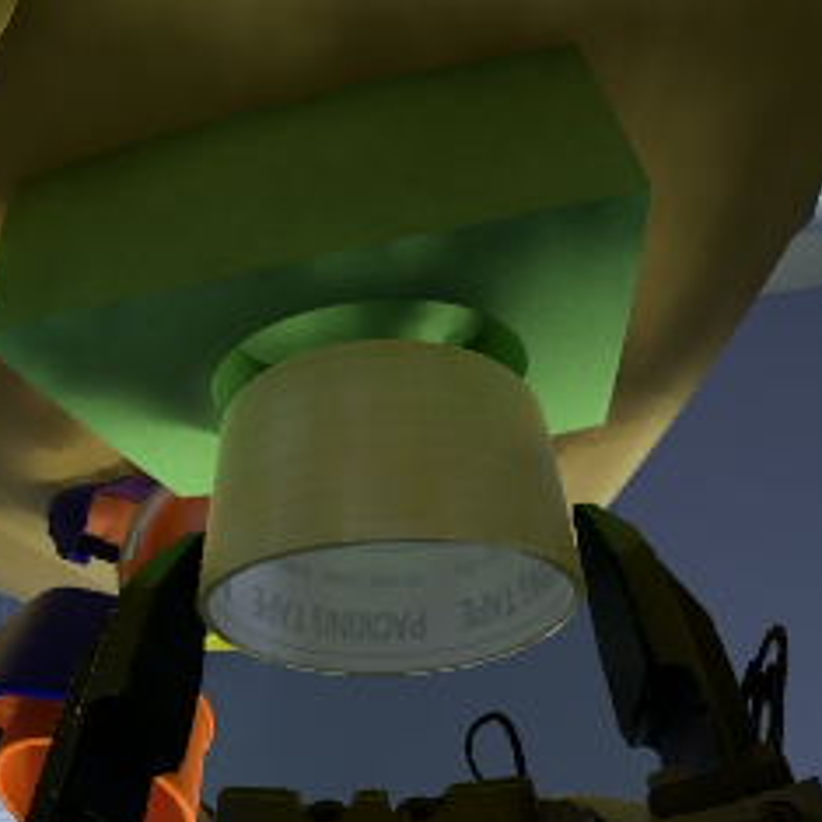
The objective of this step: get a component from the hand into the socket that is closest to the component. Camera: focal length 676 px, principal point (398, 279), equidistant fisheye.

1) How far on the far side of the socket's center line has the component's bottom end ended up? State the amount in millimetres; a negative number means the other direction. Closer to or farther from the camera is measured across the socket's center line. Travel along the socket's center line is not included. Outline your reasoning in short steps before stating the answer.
Leading end at (384, 452), socket at (371, 391)
Gap along the axis ≈ 17.5 mm
Pushed straight in, it lands at (377, 389)
Its miss has a component of 1.4 px towards the camera
Scale that way ≈ 1.77 px/mm
Offset = 1.4 / 1.77 = 0.8 mm
Answer: -0.8
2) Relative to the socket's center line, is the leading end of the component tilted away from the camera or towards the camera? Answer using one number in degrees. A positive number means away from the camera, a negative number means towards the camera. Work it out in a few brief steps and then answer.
If it were straight, the component would be seen about 68° from end-on
It's seen about 55° from end-on
Its rear end leans 68 - 55 = 13° towards the camera, so its leading end points away from the camera
Answer: 13
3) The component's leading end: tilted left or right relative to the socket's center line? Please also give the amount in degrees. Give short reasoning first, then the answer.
Leading end at (384, 452)
30 mm back along its center line: (389, 562)
If it were straight, that would be at (399, 571)
The difference has a component of 9.1 px left
At about 4.49 px/mm, that's 9.1 / 4.49 = 2.0 mm
Its rear end leans asin(2.0 / 30) = 4° that way, so its leading end points right
Answer: 4° right
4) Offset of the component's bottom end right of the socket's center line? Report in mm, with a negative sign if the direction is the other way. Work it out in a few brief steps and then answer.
Leading end at (384, 452), socket at (371, 391)
Gap along the axis ≈ 17.5 mm
Pushed straight in, it lands at (377, 389)
Its miss has a component of 5.4 px right
Scale that way ≈ 3.89 px/mm
Offset = 5.4 / 3.89 = 1.4 mm
Answer: 1.4
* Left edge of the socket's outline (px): (216, 407)
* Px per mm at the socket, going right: 3.9
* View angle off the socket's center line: 63°
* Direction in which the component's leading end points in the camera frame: [-0.05, -0.64, 0.76]
